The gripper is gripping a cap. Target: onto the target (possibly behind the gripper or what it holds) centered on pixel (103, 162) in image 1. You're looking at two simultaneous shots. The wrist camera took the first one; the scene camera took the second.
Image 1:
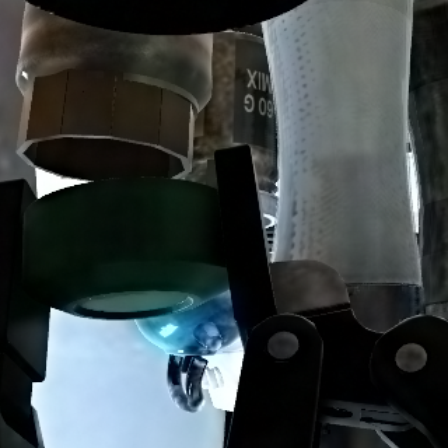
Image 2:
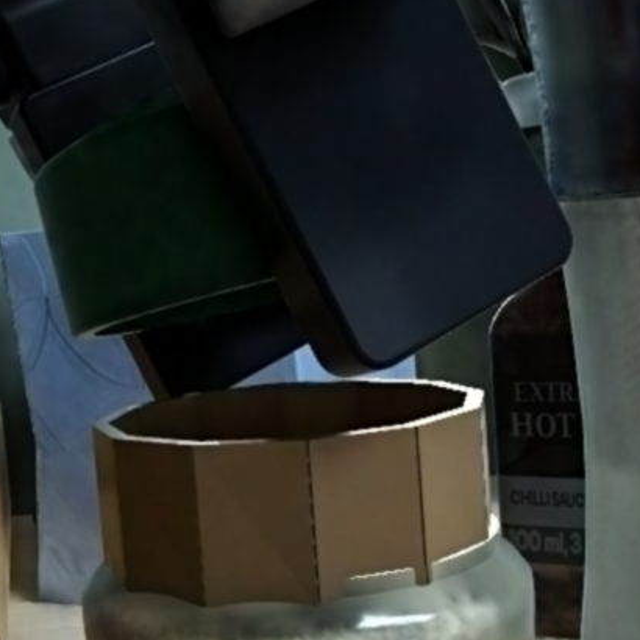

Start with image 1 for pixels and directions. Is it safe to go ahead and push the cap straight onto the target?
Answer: Not yet. Swing the cap's back end 8° to the left and 8° further from the camera, pivoting on its leading end. Move the cap 5.6 mm to the left and 1.3 mm nearer to the camera. Then guide it straight on.

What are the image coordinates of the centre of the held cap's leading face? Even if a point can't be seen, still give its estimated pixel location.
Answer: (127, 216)

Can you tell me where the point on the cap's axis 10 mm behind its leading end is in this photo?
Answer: (130, 264)

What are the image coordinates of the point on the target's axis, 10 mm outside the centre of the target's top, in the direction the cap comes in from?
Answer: (99, 211)

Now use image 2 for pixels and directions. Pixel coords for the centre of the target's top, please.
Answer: (287, 407)

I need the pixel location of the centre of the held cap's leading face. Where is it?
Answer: (285, 289)

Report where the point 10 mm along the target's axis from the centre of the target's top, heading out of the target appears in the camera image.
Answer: (279, 296)

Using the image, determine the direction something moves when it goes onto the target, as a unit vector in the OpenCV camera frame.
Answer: [0.08, 0.99, 0.11]

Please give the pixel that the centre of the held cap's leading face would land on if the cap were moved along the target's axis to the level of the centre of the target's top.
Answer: (293, 398)

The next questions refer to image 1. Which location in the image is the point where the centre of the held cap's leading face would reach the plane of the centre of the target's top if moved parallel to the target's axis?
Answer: (131, 166)

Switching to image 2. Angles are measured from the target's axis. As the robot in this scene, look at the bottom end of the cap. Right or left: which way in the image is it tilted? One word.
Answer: right

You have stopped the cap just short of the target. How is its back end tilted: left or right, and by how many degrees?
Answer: Left, 9°

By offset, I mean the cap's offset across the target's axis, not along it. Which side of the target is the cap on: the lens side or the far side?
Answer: the far side

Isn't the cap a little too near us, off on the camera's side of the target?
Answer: No

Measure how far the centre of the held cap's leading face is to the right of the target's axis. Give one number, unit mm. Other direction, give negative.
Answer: 0.6

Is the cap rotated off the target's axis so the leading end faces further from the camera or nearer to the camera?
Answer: Nearer

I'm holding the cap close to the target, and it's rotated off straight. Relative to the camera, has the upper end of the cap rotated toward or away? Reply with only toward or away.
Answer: away
